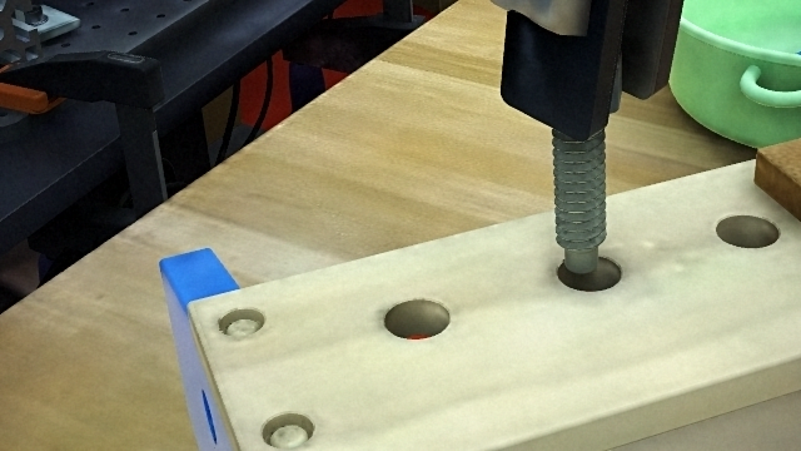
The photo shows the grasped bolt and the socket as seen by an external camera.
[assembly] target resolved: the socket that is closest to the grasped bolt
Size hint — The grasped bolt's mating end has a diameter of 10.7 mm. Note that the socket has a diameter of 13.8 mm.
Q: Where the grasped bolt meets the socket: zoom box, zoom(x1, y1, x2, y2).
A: zoom(490, 100, 710, 320)
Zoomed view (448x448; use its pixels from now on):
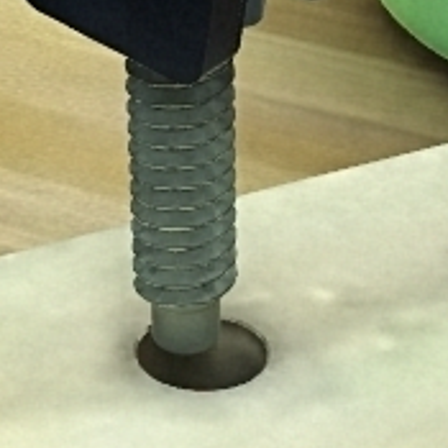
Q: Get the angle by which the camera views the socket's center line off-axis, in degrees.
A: 55°
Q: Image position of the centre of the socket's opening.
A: x=201, y=351
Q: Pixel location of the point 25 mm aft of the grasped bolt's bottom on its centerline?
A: x=181, y=138
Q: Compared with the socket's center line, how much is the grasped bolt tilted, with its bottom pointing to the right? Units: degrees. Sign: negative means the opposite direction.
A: 2
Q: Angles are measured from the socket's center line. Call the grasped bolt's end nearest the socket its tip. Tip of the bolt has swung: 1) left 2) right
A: 2
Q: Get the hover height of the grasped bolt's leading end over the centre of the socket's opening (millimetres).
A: 1.1 mm
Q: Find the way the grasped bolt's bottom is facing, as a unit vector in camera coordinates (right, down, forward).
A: [0.10, 0.84, 0.54]
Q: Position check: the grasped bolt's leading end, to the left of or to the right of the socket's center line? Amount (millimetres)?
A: Left, 1.7 mm
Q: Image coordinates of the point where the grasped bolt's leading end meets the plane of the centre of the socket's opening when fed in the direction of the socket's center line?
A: x=186, y=345
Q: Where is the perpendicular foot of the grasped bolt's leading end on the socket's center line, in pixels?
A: x=201, y=342
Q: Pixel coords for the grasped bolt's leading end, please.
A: x=186, y=337
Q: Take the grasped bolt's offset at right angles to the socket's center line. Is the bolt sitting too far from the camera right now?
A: Yes
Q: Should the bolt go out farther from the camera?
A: No
